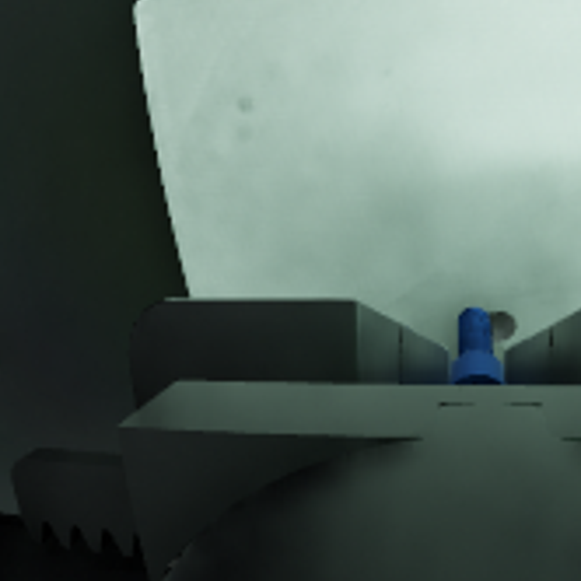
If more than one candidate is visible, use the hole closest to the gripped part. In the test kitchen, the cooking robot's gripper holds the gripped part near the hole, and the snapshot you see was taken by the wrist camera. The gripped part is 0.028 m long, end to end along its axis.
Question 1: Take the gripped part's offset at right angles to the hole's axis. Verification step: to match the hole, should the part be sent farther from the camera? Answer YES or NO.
YES

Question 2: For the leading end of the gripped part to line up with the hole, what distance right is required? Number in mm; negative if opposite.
5.6

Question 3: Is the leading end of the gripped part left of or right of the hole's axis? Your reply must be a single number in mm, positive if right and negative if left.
-5.6

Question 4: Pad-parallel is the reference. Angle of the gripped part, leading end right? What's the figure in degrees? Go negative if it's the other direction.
-2
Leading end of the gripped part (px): (474, 320)
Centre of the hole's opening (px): (497, 327)
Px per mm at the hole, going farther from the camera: 3.4
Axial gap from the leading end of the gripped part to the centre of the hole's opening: 1.5 mm
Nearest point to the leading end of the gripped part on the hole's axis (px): (498, 330)
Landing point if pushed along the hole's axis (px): (473, 317)
